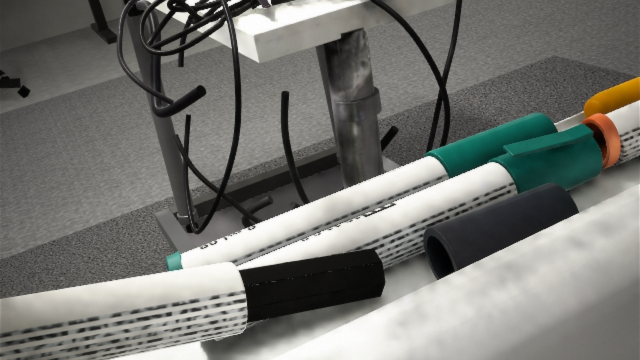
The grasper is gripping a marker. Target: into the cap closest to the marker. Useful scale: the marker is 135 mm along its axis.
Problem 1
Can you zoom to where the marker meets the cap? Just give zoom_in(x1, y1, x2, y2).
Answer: zoom_in(170, 10, 520, 360)
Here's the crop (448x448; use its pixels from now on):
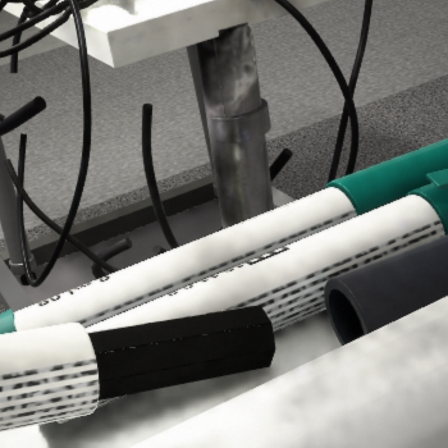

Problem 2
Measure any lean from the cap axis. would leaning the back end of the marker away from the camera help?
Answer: yes

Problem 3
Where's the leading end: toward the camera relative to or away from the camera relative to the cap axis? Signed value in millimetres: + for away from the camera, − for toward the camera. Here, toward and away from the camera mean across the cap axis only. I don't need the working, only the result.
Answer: -2.9

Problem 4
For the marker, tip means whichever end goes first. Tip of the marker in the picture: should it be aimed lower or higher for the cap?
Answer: higher
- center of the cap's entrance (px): x=348, y=321
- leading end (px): x=259, y=336
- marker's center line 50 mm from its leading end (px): x=25, y=378
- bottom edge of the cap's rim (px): x=362, y=354
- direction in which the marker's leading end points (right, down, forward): [0.91, -0.11, 0.40]
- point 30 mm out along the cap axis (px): x=223, y=372
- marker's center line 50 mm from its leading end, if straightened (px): x=32, y=428
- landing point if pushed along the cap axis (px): x=344, y=301
